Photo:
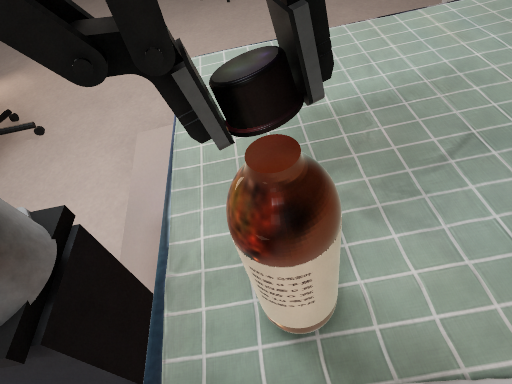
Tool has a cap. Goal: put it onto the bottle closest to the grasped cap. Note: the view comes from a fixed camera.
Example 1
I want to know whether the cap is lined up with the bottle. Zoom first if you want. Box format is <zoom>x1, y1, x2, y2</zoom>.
<zoom>180, 30, 360, 210</zoom>
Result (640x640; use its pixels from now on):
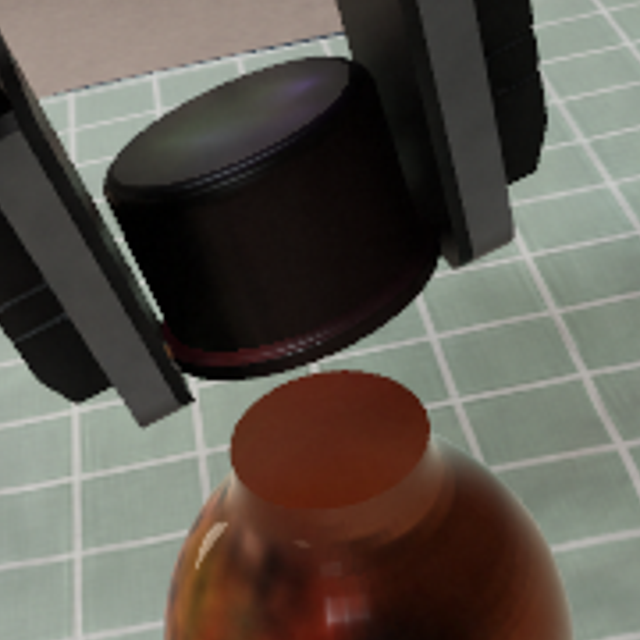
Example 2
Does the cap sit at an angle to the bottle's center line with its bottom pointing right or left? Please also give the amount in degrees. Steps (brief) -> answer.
Bottom at (299, 294)
20 mm back along its center line: (232, 128)
If it were straight, that would be at (269, 130)
The difference has a component of 36.0 px left
At about 9.76 px/mm, that's 36.0 / 9.76 = 3.7 mm
Its top leans asin(3.7 / 20) = 11° that way, so its bottom points right
So: right, 11 deg
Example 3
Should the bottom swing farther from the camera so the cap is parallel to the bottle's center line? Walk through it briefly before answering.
If it were straight, the cap would be seen about 55° from end-on
It's seen about 65° from end-on
Its top leans 65 - 55 = 10° farther from the camera, so its bottom points closer to the camera
So: yes
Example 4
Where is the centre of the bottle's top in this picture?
(328, 436)
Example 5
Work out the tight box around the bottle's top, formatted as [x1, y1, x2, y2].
[228, 369, 429, 509]
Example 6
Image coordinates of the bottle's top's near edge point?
(341, 508)
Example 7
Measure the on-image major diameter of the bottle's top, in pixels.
202 px
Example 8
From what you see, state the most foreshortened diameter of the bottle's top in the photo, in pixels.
136 px
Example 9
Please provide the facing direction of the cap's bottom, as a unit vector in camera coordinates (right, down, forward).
[0.36, 0.71, 0.61]
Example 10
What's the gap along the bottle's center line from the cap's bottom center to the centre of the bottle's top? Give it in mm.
22.1 mm
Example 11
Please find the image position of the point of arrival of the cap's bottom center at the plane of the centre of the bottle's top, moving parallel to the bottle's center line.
(325, 436)
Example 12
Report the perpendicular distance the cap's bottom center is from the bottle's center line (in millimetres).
0.4 mm
